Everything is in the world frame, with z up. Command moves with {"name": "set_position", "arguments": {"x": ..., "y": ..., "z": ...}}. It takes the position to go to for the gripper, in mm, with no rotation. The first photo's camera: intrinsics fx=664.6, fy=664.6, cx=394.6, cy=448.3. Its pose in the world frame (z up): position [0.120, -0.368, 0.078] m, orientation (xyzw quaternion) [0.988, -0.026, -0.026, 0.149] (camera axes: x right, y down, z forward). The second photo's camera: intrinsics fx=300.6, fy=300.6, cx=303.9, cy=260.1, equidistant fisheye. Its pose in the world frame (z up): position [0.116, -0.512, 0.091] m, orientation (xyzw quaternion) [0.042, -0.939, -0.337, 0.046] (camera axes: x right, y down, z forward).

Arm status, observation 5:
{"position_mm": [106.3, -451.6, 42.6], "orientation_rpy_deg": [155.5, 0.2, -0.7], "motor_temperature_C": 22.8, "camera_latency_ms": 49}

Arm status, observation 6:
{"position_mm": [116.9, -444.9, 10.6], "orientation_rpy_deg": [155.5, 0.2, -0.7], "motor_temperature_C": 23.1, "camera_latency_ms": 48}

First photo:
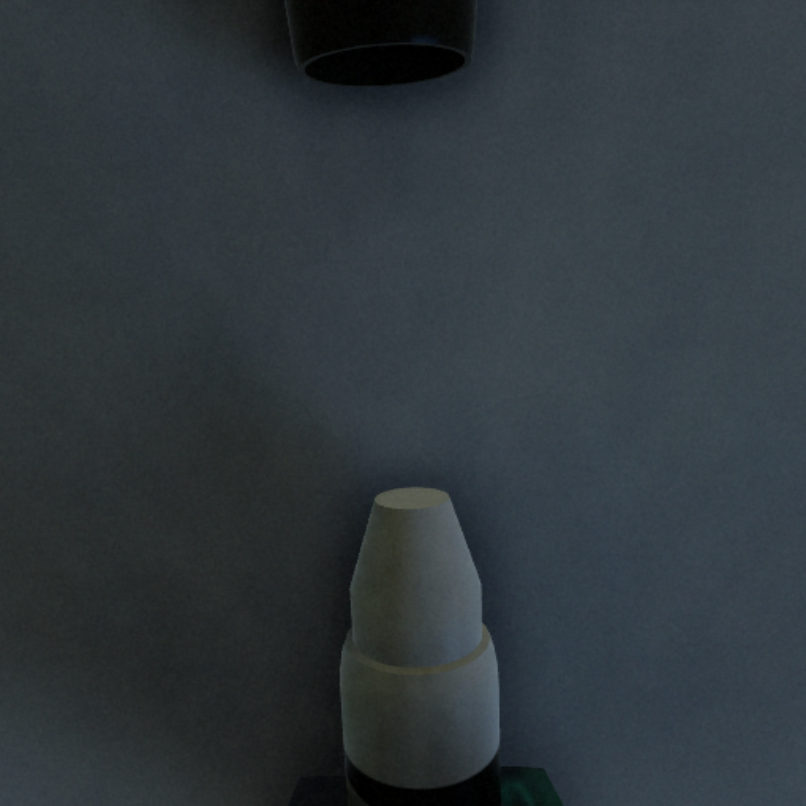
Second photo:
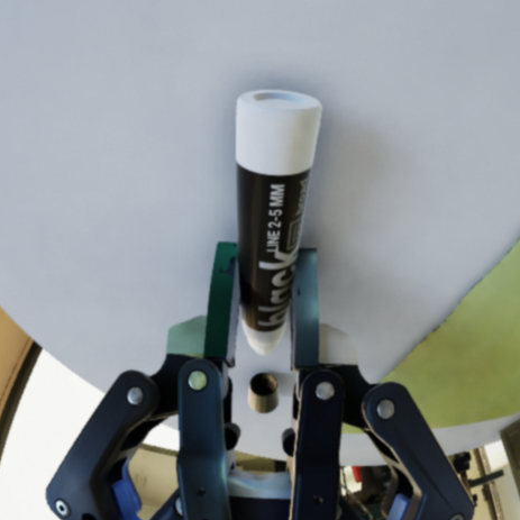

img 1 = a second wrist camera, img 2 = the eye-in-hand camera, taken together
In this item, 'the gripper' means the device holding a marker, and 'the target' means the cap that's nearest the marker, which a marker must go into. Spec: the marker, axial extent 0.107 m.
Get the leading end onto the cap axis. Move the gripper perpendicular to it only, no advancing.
{"name": "set_position", "arguments": {"x": 116.6, "y": -444.9, "z": 8.4}}
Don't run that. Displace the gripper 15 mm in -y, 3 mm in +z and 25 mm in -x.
{"name": "set_position", "arguments": {"x": 91.9, "y": -459.9, "z": 13.6}}
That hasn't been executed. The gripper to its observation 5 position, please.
{"name": "set_position", "arguments": {"x": 106.3, "y": -451.6, "z": 42.6}}
